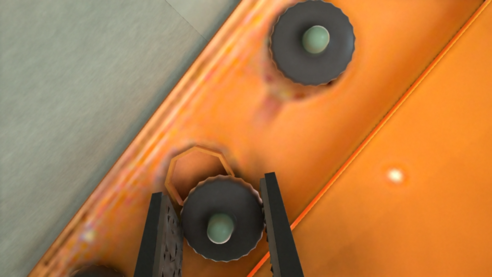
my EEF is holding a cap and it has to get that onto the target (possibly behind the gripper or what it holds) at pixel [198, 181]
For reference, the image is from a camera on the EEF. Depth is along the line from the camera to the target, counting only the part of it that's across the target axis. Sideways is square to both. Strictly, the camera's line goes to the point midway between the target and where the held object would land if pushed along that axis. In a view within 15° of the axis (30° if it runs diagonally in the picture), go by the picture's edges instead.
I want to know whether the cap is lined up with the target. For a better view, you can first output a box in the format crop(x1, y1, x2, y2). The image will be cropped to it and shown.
crop(130, 27, 380, 277)
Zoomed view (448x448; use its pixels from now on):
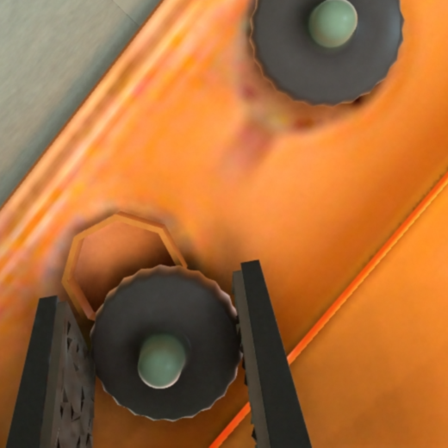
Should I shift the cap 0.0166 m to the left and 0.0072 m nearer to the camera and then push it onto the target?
Yes. It's already straight, so go ahead.
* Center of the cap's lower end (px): (168, 337)
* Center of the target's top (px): (122, 276)
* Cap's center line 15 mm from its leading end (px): (162, 356)
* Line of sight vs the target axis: 15 degrees
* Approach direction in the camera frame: [0.05, -0.10, 0.99]
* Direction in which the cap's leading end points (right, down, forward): [0.03, -0.10, 0.99]
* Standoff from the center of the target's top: 0.0031 m
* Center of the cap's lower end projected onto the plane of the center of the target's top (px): (169, 333)
